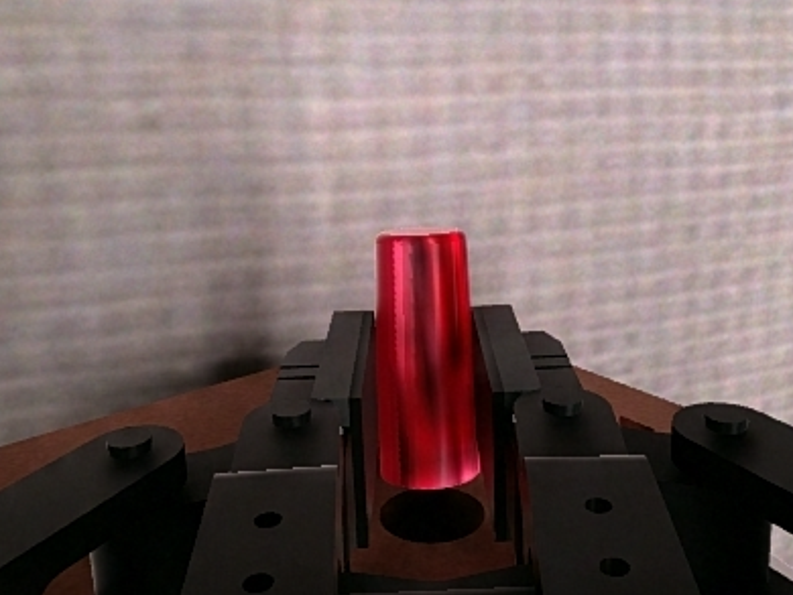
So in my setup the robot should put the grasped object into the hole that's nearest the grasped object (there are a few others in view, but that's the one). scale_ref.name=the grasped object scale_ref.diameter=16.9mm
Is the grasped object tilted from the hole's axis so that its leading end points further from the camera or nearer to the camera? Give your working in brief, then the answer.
If it were straight, the grasped object would be seen about 62° from end-on
It's seen about 70° from end-on
Its rear end leans 70 - 62 = 8° further from the camera, so its leading end points nearer to the camera
Answer: nearer
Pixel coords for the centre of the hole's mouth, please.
(432, 513)
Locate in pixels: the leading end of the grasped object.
(430, 470)
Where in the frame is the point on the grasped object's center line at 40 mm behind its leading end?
(420, 238)
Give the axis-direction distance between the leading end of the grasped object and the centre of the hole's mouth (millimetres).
6.8 mm
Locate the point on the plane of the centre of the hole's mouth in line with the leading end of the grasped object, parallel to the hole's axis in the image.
(430, 506)
